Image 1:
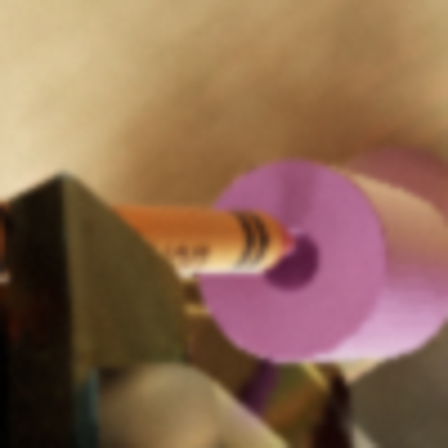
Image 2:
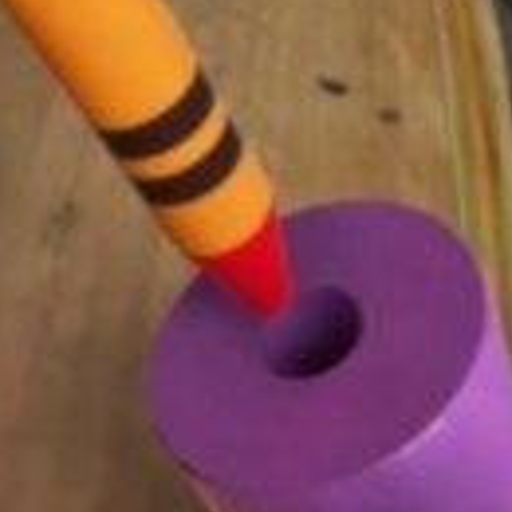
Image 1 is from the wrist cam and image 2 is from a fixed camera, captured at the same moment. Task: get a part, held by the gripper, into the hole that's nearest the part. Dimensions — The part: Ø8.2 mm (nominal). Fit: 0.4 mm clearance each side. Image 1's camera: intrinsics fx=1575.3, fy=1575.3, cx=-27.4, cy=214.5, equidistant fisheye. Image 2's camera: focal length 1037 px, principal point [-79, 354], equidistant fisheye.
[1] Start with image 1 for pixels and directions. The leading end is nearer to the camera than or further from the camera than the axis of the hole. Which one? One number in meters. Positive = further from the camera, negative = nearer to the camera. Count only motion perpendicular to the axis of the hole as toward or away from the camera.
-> 0.0004

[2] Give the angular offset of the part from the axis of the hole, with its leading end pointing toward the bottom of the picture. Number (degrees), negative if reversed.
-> -3

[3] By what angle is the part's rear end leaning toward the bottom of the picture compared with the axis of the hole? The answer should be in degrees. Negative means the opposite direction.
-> 3

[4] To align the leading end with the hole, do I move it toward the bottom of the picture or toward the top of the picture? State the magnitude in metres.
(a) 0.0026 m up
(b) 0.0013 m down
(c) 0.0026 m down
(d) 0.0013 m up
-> c

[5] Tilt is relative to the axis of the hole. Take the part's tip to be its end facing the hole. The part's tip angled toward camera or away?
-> toward

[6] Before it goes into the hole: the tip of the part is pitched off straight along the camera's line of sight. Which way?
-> Toward the lens
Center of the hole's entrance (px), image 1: [289, 260]
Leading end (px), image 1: [284, 240]
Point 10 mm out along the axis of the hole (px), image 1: [266, 257]
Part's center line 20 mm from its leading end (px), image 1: [228, 240]
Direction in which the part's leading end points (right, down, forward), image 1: [0.54, 0.01, 0.84]
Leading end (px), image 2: [274, 303]
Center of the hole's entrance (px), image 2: [309, 332]
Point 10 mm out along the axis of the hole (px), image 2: [262, 245]
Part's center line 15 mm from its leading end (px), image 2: [196, 174]
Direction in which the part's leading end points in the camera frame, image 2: [0.58, 0.55, 0.60]
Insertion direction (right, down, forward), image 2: [0.57, 0.60, 0.55]
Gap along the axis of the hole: 0.0024 m
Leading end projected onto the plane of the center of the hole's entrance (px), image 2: [284, 322]
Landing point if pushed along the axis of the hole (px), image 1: [289, 241]
